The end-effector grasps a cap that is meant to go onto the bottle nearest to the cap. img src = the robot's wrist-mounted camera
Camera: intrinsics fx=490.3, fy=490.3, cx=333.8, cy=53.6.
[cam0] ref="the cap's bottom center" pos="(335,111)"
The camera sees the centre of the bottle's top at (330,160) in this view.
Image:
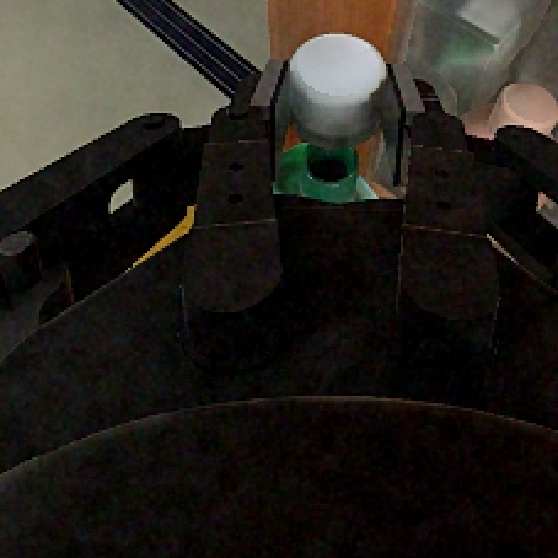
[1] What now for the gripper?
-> Shift the cap 0.0023 m closer to the camera. Then slide it straight on.

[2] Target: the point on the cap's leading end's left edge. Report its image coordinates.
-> (290,108)

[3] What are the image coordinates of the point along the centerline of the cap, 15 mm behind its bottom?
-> (337,82)

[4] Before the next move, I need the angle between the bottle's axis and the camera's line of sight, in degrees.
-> 30

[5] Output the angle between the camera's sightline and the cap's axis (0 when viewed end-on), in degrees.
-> 37

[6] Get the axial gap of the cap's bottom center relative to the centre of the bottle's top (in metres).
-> 0.0284

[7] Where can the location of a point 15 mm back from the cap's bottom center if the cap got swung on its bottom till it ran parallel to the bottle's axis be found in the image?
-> (337,83)

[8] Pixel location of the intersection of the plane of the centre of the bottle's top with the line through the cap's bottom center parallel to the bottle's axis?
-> (331,154)
